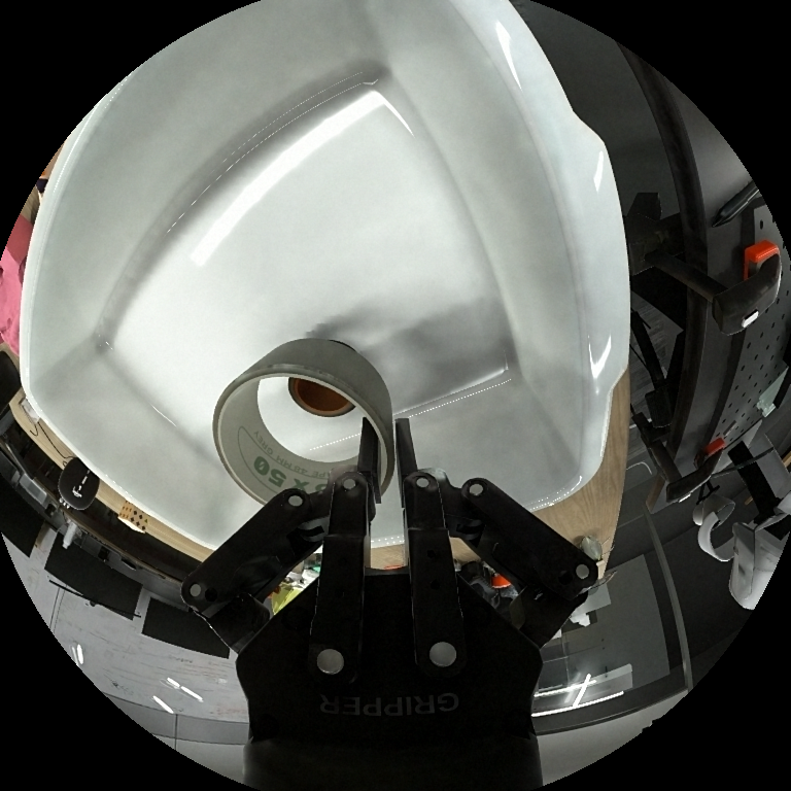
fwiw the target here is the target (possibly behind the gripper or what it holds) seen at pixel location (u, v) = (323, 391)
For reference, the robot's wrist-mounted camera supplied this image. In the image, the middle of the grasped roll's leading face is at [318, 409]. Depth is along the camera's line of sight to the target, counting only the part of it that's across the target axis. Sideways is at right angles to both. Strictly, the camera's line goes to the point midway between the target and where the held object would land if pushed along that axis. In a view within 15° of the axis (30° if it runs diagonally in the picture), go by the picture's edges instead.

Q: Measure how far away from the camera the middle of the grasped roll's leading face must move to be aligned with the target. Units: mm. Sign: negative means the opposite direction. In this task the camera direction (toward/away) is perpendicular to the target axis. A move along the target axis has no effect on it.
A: -0.5

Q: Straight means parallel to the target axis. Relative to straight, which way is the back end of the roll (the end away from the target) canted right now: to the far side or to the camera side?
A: Camera side

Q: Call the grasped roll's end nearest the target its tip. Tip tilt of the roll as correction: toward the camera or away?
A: As correction, the tip should be tilted 17° toward the camera.

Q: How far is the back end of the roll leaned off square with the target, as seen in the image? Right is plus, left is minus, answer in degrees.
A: -4°
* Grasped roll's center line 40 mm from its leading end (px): [301, 447]
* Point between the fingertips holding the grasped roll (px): [387, 432]
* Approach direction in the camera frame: [0.01, -0.66, 0.75]
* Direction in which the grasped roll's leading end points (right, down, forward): [-0.04, -0.40, 0.92]
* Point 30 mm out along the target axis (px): [313, 426]
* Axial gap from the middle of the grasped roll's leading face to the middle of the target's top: 16.1 mm
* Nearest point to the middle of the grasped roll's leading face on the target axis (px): [318, 409]
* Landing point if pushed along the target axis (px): [323, 392]
